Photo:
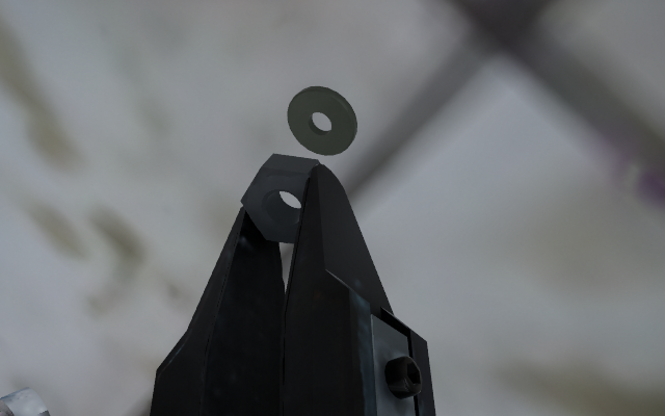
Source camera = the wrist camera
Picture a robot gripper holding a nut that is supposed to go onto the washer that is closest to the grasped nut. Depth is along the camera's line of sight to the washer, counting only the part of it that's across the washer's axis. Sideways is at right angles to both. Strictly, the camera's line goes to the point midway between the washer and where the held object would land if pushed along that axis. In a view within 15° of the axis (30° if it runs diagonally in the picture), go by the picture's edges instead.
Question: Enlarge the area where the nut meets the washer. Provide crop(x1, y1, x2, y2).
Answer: crop(210, 30, 450, 270)
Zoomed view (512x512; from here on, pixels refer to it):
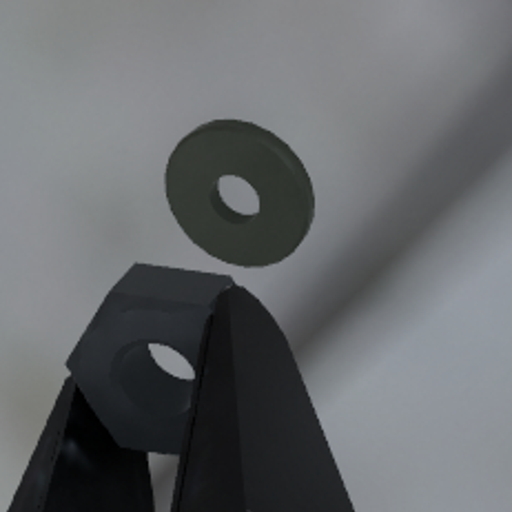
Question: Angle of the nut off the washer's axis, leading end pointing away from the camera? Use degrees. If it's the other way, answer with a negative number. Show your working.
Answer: If it were straight, the nut would be seen about 42° from end-on
It's seen about 33° from end-on
Its tail end leans 42 - 33 = 9° towards the camera, so its leading end points away from the camera
Answer: +9
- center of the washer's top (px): [234, 200]
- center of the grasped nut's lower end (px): [186, 342]
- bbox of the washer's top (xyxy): [163, 127, 307, 269]
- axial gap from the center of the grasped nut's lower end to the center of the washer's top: 22.0 mm
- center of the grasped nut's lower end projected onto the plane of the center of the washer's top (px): [278, 227]
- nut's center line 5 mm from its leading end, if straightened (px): [162, 372]
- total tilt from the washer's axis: 10°
